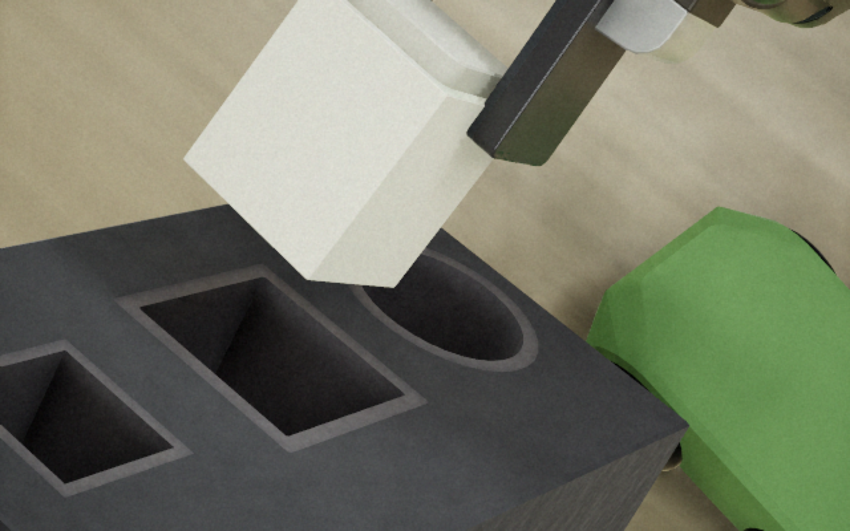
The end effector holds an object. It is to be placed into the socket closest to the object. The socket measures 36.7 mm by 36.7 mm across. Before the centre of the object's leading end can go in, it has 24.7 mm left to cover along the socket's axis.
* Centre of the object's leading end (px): [290, 225]
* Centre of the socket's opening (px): [275, 352]
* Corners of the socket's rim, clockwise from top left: [138, 307], [264, 276], [406, 394], [287, 436]
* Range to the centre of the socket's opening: 39.5 cm
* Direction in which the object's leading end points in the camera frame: [-0.59, 0.77, 0.25]
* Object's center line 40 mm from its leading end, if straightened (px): [390, 27]
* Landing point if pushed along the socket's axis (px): [233, 339]
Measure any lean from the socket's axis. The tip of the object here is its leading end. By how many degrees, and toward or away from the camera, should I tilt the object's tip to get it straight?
10 degrees, away from the camera.
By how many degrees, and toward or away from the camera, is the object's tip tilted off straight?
10 degrees, toward the camera.
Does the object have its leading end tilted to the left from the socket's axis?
Yes
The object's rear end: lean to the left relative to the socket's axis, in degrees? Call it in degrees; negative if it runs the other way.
-10
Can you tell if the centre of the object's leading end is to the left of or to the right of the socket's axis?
Left
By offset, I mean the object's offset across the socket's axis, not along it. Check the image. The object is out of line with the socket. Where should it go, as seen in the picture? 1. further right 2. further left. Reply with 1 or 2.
1
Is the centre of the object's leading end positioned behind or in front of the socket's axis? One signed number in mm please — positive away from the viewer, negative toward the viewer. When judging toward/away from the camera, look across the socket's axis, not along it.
-3
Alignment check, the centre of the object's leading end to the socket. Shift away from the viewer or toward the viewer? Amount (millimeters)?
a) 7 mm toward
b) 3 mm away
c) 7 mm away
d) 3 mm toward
b
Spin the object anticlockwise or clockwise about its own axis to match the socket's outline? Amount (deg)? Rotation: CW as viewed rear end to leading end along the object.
Anticlockwise, 1°
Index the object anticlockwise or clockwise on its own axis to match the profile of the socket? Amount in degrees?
Anticlockwise, 1°
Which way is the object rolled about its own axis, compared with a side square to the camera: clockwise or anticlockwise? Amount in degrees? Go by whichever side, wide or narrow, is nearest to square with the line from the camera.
Clockwise, 26°
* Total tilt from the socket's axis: 13°
